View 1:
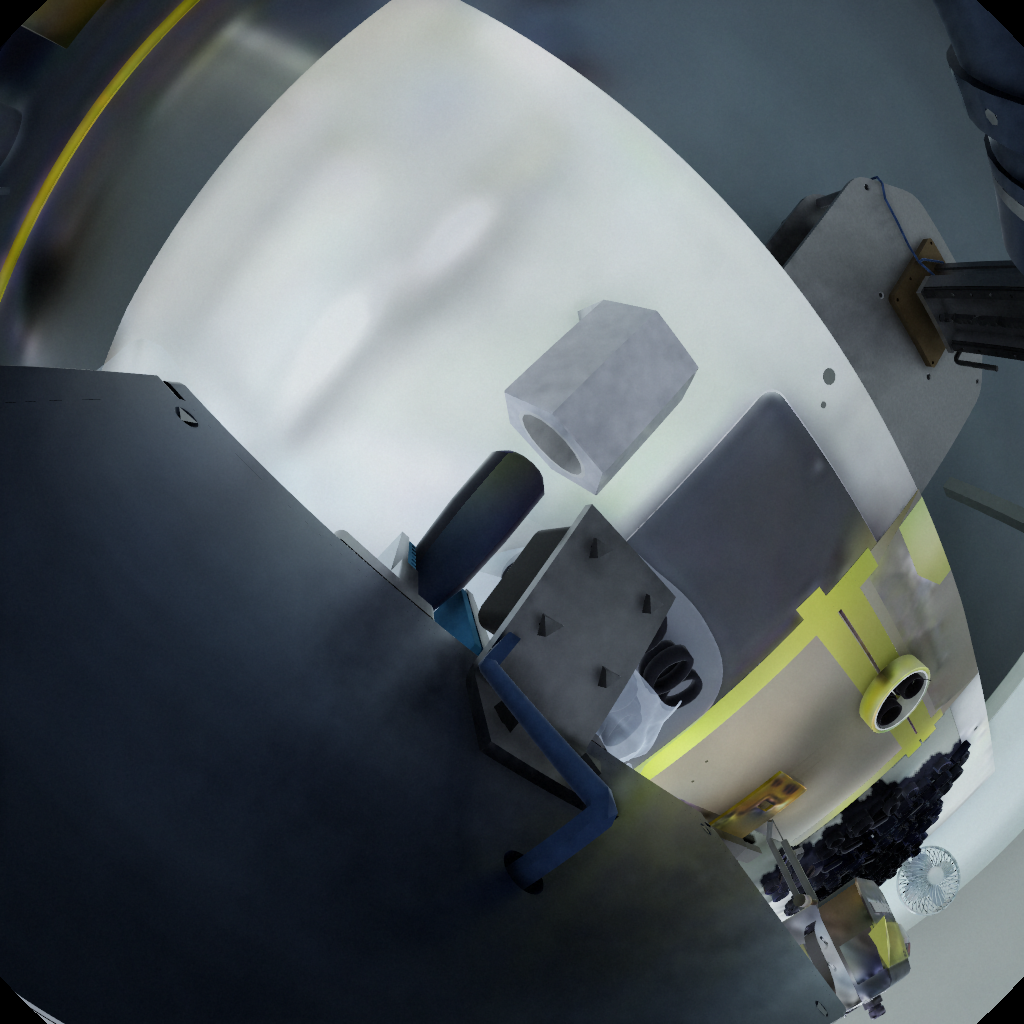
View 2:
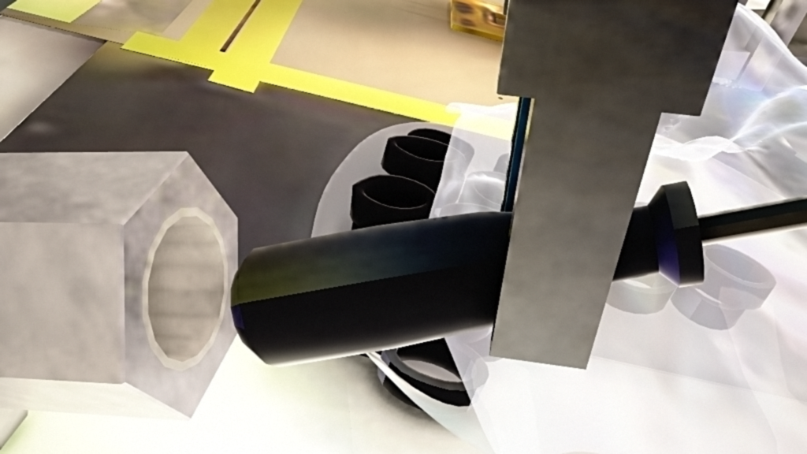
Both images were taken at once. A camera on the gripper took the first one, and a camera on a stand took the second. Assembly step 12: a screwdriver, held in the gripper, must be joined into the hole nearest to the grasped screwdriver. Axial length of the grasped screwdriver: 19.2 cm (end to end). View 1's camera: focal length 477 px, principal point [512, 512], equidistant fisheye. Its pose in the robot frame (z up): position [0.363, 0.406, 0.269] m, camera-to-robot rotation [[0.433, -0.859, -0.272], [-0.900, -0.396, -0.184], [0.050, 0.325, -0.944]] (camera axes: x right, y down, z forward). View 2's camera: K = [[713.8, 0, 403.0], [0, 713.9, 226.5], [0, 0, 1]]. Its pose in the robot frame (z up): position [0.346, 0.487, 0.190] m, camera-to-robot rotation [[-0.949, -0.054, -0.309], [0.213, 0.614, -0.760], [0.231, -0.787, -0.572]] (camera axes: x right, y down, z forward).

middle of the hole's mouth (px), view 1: [551, 445]
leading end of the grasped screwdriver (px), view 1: [523, 468]
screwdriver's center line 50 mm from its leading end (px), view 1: [446, 562]
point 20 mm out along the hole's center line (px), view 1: [517, 480]
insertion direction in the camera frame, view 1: [0.69, -0.72, 0.13]
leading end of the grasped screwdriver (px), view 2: [254, 308]
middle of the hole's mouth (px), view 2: [190, 287]
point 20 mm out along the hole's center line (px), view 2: [278, 290]
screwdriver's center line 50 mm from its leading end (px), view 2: [479, 268]
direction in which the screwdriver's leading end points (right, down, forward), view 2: [-0.94, 0.19, 0.29]
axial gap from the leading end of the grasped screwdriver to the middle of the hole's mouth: 13.9 mm
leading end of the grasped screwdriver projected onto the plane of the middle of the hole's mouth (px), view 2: [195, 305]
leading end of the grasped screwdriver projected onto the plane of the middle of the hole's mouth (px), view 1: [546, 445]

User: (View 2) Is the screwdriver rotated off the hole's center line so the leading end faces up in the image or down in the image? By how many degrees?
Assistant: down, 11 degrees

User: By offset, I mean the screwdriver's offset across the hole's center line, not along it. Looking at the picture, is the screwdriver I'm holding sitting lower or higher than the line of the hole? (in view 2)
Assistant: lower

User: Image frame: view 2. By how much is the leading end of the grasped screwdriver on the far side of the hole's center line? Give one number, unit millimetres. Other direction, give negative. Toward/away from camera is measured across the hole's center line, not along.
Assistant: 2.8

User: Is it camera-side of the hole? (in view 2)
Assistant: No.

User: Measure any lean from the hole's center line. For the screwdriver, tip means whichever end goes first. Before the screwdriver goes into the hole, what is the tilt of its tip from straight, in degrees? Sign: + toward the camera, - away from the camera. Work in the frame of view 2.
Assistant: -7°

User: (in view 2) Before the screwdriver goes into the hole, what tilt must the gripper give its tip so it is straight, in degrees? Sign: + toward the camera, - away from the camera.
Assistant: +7°

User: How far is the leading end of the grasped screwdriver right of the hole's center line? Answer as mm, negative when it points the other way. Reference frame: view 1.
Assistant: -1.5
